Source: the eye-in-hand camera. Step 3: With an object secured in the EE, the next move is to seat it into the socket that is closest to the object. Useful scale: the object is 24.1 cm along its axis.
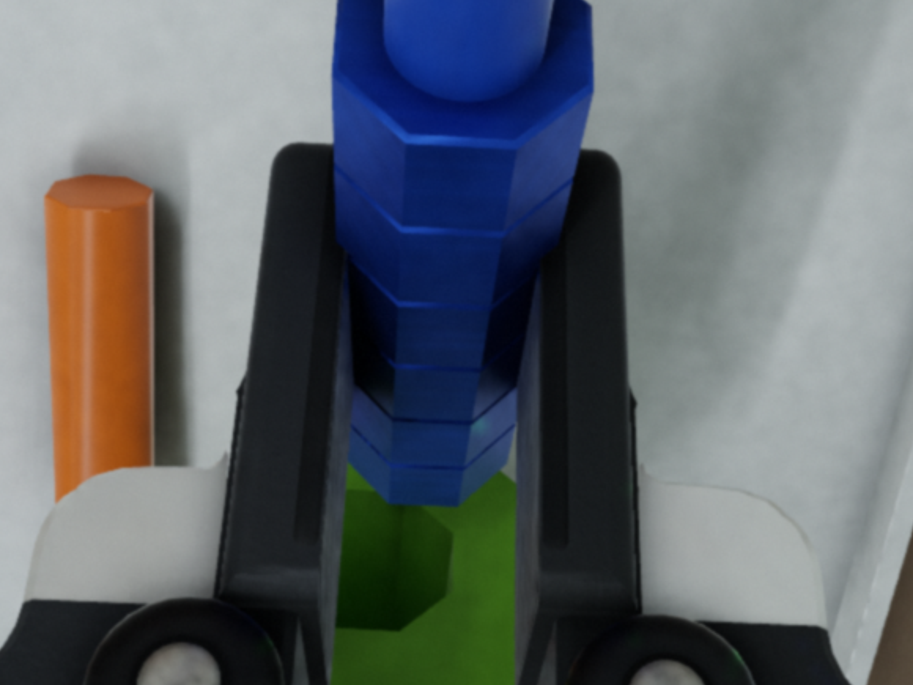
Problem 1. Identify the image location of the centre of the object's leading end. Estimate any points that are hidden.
(425, 430)

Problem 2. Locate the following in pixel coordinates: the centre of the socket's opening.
(366, 557)

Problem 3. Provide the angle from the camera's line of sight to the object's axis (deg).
24.0

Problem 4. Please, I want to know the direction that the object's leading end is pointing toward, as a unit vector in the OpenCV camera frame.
[-0.07, 0.46, 0.89]

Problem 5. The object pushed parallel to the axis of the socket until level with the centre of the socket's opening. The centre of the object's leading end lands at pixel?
(412, 560)

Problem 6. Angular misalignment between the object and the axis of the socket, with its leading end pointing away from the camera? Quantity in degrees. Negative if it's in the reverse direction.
18.9

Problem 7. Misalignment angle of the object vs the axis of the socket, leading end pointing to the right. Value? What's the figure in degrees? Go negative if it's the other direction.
0.5

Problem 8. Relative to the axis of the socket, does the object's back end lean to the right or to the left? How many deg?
0.5° left
